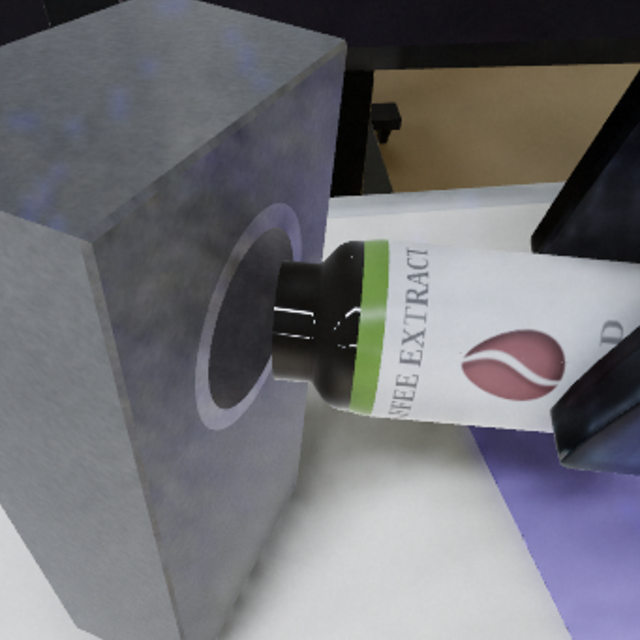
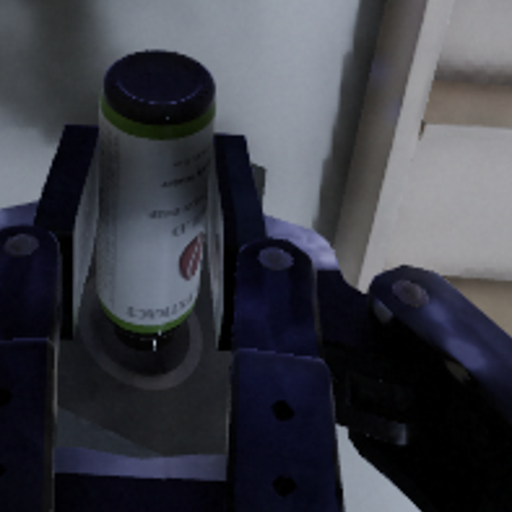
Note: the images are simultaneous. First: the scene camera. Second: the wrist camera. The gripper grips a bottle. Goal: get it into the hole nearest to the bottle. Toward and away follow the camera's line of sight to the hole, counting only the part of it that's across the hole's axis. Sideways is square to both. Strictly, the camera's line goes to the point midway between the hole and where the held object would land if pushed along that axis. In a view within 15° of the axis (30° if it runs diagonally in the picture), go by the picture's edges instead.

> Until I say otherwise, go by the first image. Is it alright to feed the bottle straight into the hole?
No. Tilt the bottle's back end 14° down in the image and 11° closer to the camera, pivoting on its leading end. Move the bottle 0.001 m down in the image and 0.002 m farther from the camera. Then slide it straight in.
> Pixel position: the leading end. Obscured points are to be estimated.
(279, 320)
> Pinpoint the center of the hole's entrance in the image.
(255, 321)
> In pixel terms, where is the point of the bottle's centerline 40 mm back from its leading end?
(569, 347)
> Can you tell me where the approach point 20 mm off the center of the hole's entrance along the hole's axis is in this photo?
(389, 368)
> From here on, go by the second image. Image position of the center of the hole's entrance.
(140, 323)
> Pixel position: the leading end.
(145, 320)
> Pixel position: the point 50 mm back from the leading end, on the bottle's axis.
(155, 156)
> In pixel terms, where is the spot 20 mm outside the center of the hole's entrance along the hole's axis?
(169, 269)
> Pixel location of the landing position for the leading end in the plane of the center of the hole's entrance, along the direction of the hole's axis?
(139, 331)
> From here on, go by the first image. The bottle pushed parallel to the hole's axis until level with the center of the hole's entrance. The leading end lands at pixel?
(254, 311)
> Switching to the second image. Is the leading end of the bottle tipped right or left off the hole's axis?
right
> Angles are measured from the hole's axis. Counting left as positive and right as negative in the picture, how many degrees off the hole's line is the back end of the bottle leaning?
17°
